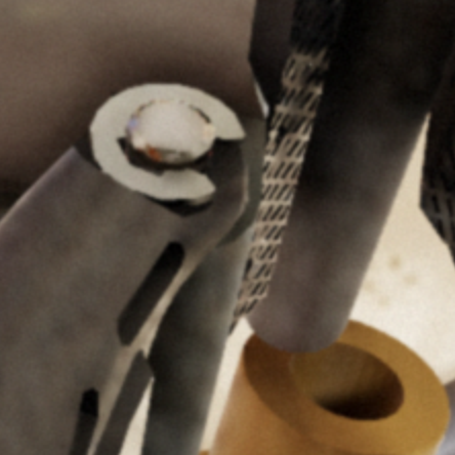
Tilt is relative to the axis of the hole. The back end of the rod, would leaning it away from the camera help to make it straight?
Yes

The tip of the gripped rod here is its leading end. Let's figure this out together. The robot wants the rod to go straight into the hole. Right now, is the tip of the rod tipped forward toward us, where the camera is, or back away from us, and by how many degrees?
Back away from us, 22 degrees.

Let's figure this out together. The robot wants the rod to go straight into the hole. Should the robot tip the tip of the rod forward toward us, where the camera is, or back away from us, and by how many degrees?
Forward toward us, 22 degrees.

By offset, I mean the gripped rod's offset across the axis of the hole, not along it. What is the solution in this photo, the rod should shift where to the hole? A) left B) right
B
